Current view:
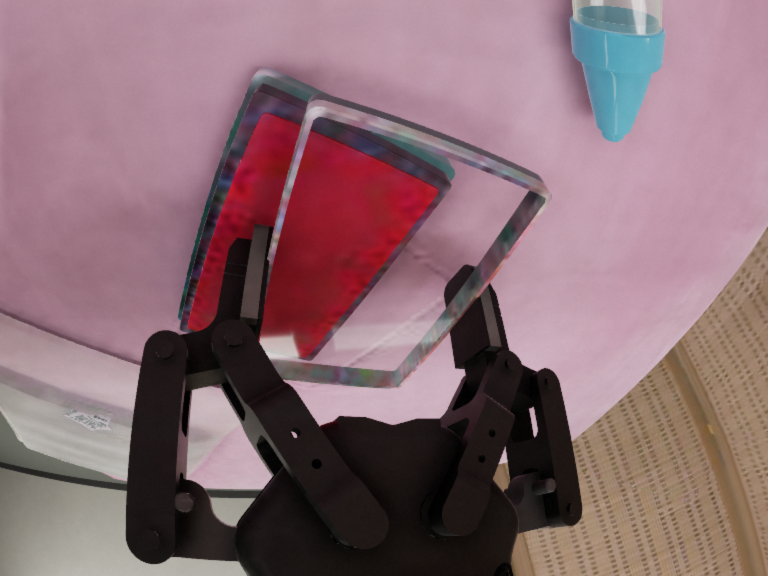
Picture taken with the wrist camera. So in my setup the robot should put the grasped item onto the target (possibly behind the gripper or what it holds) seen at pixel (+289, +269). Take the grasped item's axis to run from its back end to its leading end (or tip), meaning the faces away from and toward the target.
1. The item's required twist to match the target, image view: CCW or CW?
CW
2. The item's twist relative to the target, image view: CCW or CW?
CCW
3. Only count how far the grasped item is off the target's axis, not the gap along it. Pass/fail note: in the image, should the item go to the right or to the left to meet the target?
To the left
